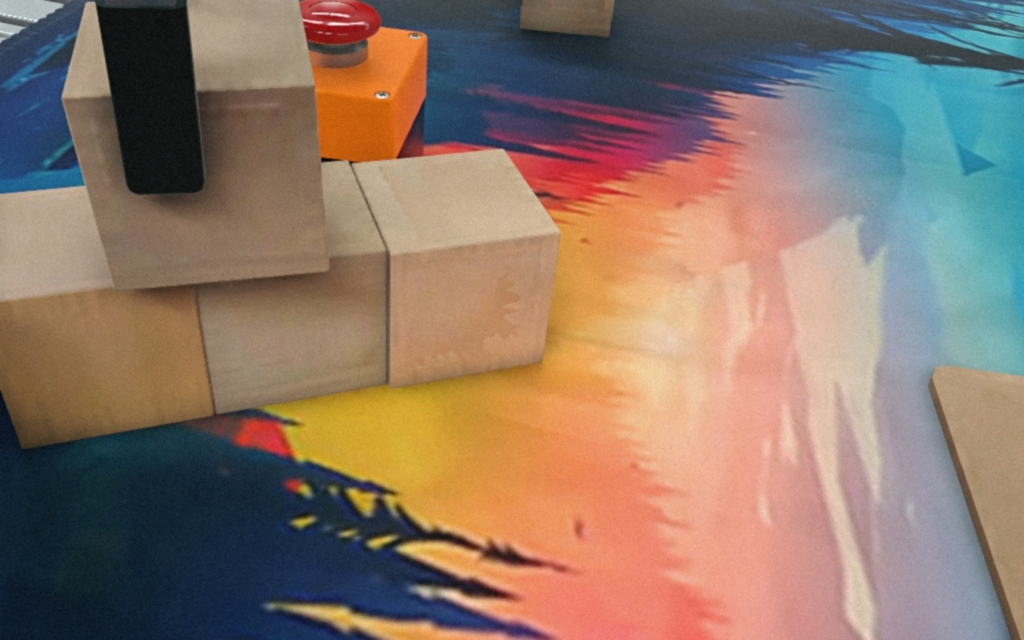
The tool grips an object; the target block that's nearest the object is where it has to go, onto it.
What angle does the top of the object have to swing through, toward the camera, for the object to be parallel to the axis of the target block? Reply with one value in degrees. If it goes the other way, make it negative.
-1

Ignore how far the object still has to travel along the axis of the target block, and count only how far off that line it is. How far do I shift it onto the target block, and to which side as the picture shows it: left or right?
17 mm to the right

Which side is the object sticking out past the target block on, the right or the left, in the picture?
left

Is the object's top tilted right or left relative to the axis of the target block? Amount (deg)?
1° left

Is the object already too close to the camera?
Yes

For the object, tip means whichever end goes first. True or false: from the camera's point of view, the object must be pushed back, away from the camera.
True

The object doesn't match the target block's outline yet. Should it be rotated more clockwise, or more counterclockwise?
It should be rotated more counterclockwise.

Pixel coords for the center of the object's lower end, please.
(223, 224)

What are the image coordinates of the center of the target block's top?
(278, 211)

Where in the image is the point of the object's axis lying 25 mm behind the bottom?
(211, 152)

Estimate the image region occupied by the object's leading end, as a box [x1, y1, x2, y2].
[113, 168, 329, 293]

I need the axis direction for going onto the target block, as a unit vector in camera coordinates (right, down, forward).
[-0.09, 0.78, 0.62]

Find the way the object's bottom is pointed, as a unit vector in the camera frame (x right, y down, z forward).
[-0.07, 0.76, 0.64]

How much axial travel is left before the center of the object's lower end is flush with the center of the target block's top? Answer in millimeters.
7 mm

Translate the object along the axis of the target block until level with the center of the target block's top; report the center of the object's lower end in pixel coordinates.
(225, 242)

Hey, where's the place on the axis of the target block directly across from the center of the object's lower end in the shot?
(276, 193)
